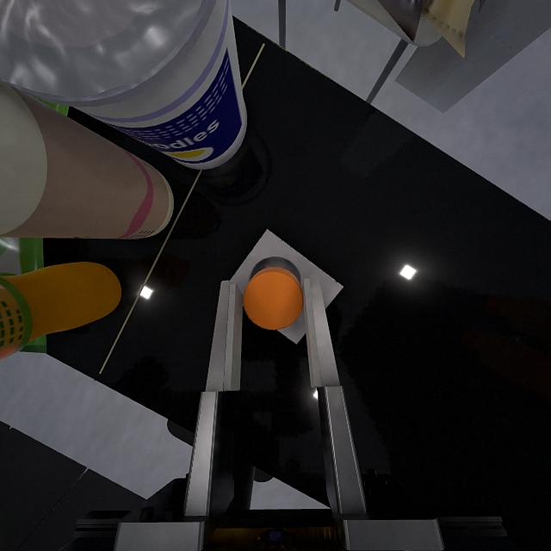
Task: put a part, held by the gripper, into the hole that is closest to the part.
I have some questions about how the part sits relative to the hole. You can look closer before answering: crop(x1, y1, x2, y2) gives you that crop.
crop(220, 240, 320, 340)
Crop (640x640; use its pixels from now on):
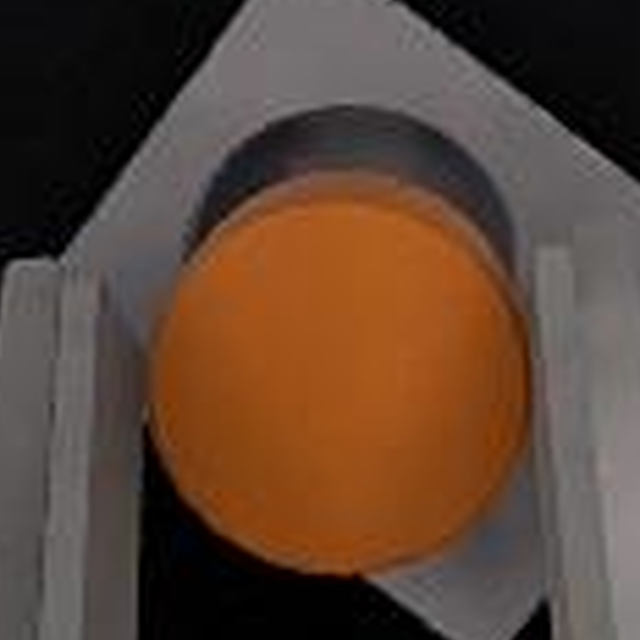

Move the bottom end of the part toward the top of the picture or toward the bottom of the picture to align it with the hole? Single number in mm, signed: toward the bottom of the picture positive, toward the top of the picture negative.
-2.9

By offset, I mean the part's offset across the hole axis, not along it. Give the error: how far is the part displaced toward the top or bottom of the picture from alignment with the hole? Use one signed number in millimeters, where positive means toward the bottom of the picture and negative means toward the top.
+2.9 mm

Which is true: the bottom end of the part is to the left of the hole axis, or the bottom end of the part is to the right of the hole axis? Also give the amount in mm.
Right, 0.5 mm

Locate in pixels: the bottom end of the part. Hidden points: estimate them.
(346, 343)

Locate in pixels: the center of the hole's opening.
(349, 275)

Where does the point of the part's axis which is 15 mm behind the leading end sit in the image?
(339, 384)

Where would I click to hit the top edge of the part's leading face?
(346, 170)

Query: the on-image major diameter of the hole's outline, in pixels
342 px

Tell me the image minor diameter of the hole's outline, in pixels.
332 px

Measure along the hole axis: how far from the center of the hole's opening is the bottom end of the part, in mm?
Hard to tell from nearly end-on: roughly 10 to 26 mm. A side view would help.

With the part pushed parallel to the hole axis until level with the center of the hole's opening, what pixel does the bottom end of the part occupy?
(354, 302)

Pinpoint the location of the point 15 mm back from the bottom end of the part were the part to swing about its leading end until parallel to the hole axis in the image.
(338, 384)
